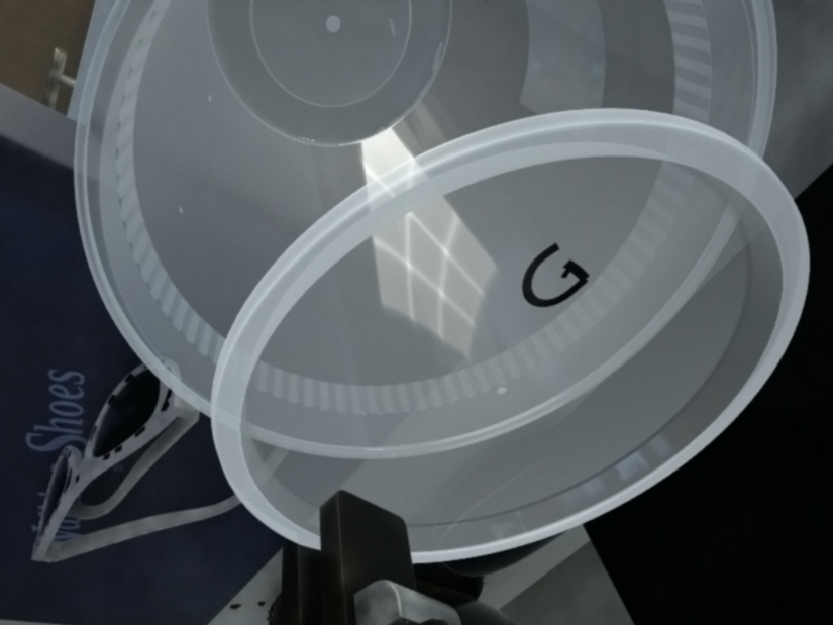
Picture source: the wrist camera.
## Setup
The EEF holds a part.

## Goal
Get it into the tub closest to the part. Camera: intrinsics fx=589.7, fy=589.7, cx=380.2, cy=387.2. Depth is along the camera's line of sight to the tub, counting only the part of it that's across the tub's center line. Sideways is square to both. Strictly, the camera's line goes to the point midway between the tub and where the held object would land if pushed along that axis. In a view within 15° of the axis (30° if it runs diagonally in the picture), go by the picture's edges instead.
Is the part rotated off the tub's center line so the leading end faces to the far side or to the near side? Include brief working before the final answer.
Leading end at (500, 388)
10 mm back along its center line: (518, 425)
If it were straight, that would be at (517, 424)
The difference has a component of 0.8 px to the far side
At about 3.01 px/mm, that's 0.8 / 3.01 = 0.3 mm
Its tail end leans asin(0.3 / 10) = 2° that way, so its leading end points to the near side
Answer: near side

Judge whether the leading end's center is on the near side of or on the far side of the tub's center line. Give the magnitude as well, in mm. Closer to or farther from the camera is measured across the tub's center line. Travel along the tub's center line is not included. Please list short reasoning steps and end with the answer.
Leading end at (500, 388), tub at (439, 248)
Gap along the axis ≈ 7.3 mm
Pushed straight in, it lands at (489, 365)
Its miss has a component of 125.4 px to the far side
Scale that way ≈ 3.74 px/mm
Offset = 125.4 / 3.74 = 33.5 mm
Answer: 33.5 mm to the far side

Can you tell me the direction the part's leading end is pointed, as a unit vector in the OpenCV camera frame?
[-0.20, -0.71, 0.67]

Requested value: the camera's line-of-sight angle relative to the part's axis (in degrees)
52
